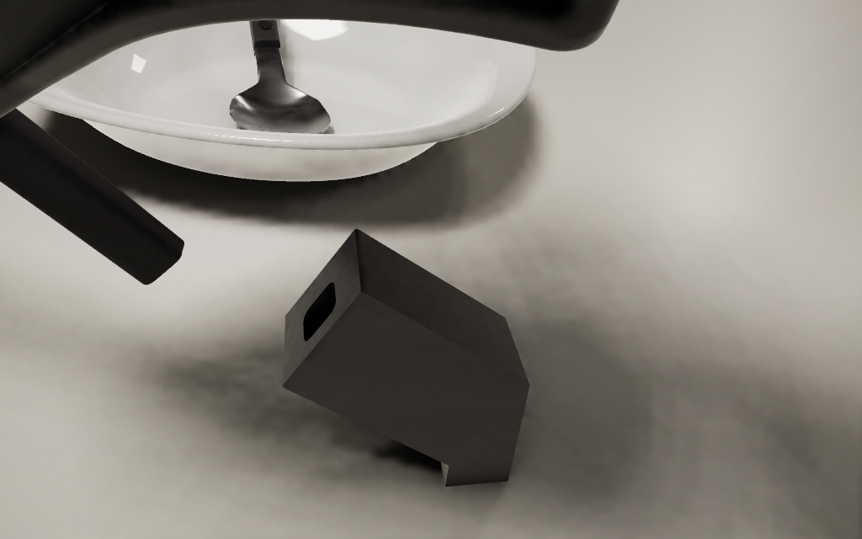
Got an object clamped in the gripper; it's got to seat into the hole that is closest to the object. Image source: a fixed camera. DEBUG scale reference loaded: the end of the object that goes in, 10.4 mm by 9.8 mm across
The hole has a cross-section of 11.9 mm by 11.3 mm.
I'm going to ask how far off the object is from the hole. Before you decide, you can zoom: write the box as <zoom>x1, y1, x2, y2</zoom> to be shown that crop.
<zoom>0, 10, 450, 460</zoom>
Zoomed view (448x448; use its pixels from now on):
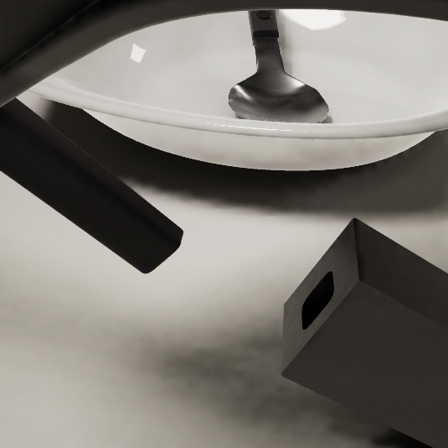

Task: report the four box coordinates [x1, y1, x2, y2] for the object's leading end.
[148, 231, 185, 277]

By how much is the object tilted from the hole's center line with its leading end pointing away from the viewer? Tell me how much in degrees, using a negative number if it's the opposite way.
3

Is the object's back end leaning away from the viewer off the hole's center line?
no

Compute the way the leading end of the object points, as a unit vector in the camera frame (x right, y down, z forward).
[0.66, 0.62, 0.43]

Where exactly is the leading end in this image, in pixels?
[167, 255]

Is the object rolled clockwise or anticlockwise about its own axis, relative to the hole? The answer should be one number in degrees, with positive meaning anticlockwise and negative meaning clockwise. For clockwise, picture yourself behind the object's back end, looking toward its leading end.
4

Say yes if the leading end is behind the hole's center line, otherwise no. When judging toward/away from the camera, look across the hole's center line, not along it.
no

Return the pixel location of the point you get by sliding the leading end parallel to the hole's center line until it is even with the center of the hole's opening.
[305, 326]

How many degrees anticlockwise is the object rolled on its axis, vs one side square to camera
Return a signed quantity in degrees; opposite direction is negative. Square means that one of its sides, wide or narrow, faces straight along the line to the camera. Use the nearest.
-26

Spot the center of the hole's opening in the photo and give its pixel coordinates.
[317, 299]

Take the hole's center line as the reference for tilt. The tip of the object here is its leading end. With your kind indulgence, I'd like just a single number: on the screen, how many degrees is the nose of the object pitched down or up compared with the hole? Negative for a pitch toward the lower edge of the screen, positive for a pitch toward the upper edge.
-11°

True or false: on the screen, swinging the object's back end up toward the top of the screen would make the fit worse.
True
